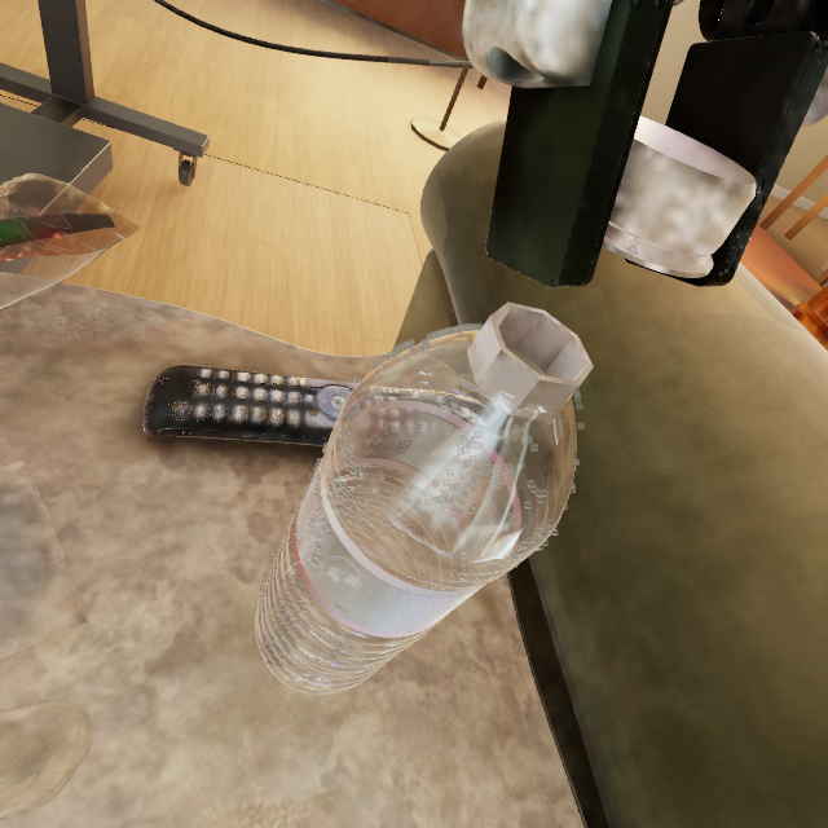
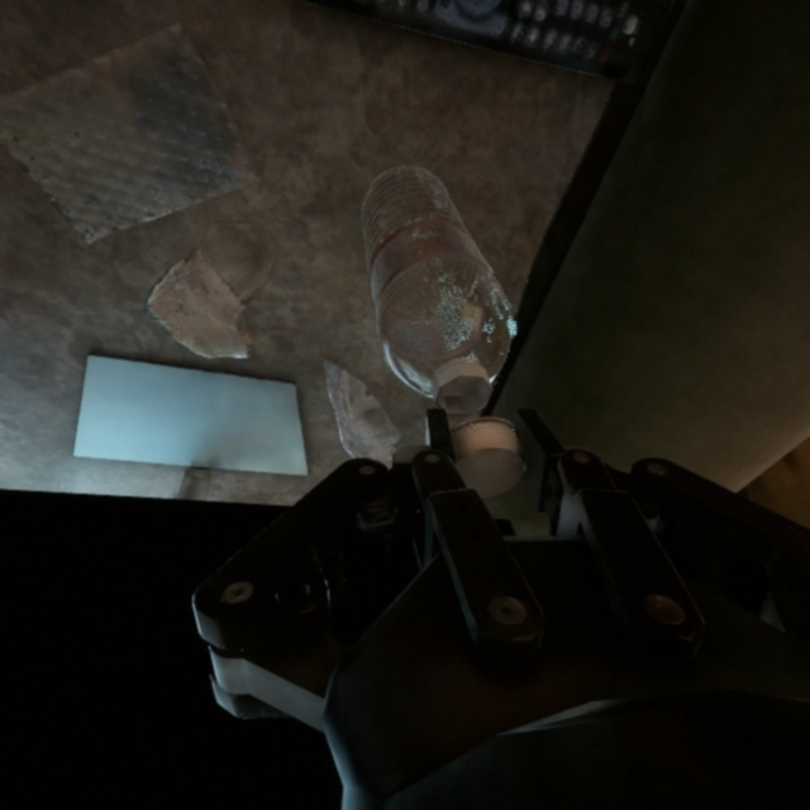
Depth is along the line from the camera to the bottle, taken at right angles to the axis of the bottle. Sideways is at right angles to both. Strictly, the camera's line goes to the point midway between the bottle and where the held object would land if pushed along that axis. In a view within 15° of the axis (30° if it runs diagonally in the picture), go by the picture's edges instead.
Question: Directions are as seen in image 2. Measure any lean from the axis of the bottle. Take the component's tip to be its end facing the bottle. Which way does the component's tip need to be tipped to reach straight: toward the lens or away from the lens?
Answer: Toward the lens, by 5.8°.
